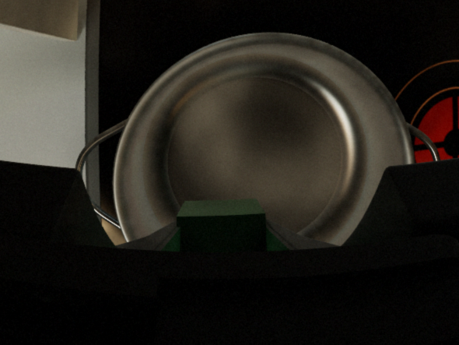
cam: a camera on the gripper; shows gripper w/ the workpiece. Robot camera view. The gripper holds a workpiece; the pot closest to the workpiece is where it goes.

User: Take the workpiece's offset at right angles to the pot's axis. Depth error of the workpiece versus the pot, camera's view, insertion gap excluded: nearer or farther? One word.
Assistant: farther
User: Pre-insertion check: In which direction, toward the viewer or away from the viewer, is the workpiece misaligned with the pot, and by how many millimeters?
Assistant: Away from the viewer, 16 mm
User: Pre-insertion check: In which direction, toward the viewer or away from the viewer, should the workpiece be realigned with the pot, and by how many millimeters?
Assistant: Toward the viewer, 16 mm
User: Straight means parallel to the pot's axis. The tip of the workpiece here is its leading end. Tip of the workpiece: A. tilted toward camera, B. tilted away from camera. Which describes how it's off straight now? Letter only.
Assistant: B
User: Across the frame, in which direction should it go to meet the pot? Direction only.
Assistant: right
